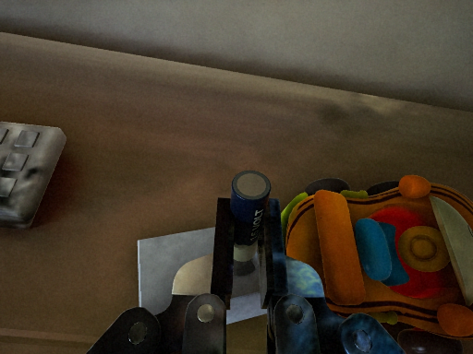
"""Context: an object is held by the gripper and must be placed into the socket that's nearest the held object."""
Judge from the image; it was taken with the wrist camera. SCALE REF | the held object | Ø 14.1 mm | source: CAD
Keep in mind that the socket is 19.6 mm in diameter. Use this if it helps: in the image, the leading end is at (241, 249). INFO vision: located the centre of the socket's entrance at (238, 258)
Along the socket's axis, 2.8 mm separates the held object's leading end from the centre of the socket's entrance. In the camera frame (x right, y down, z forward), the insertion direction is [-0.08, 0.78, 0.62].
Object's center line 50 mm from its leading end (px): (251, 185)
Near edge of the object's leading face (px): (239, 262)
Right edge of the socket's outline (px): (258, 261)
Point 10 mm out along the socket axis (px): (240, 245)
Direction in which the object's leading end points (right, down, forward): [-0.05, 0.65, 0.76]
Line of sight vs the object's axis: 26°
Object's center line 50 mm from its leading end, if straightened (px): (254, 167)
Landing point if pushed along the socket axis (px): (241, 252)
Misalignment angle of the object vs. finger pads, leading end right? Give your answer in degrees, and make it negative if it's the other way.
0
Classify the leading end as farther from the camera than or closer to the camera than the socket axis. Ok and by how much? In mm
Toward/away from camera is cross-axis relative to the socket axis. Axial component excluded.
Farther, 3.3 mm
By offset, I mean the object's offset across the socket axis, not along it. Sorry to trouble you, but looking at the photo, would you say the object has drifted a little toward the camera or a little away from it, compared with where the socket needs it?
away
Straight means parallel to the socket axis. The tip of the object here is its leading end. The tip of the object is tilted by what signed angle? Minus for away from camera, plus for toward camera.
-11°
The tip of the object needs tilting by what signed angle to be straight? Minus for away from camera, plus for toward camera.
+11°
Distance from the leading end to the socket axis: 3.4 mm
